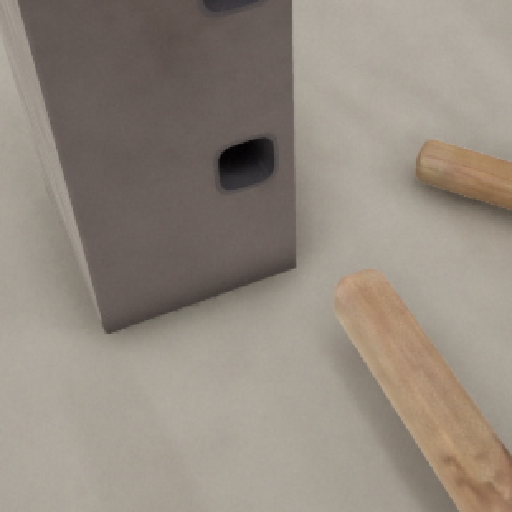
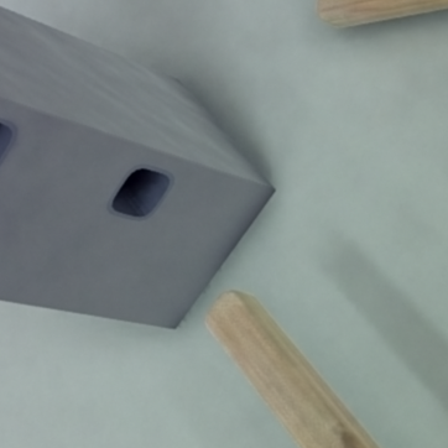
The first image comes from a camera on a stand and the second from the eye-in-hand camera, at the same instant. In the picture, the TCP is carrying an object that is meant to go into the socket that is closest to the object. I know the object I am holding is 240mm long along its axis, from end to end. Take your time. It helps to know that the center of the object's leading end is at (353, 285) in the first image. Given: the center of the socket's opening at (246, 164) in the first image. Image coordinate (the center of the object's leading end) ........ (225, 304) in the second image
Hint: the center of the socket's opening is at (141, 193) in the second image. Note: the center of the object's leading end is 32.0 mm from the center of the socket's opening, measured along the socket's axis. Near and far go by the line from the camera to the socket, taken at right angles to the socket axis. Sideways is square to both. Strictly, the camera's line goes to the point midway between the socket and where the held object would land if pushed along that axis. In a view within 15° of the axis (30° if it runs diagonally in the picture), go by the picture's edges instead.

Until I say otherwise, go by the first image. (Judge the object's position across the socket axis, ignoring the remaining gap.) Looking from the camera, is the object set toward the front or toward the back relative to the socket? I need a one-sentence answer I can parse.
It is set toward the front.
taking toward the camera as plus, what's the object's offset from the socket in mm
+3.2 mm
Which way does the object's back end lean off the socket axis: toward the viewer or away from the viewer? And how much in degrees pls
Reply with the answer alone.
Away, 1°
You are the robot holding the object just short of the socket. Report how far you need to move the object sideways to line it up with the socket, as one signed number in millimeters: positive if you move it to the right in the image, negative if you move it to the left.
-3.5 mm
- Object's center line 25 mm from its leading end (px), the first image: (452, 433)
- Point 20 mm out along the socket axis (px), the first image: (301, 250)
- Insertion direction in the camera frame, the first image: [-0.46, -0.67, 0.58]
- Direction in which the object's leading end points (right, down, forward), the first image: [-0.47, -0.67, 0.57]
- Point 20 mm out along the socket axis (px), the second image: (198, 268)
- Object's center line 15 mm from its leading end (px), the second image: (280, 373)
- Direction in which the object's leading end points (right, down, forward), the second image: [-0.53, -0.64, 0.56]
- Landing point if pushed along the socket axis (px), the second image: (128, 178)
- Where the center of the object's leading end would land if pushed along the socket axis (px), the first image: (258, 139)
